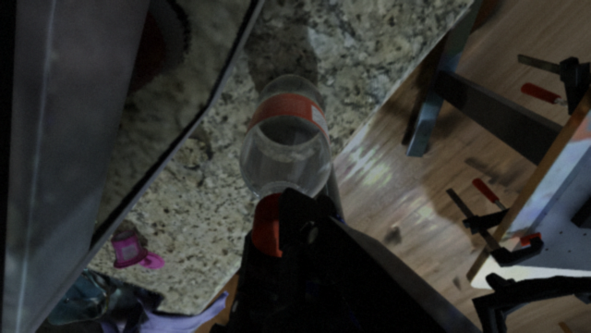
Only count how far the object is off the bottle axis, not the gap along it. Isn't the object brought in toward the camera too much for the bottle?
Yes
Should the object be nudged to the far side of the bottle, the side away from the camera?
Yes
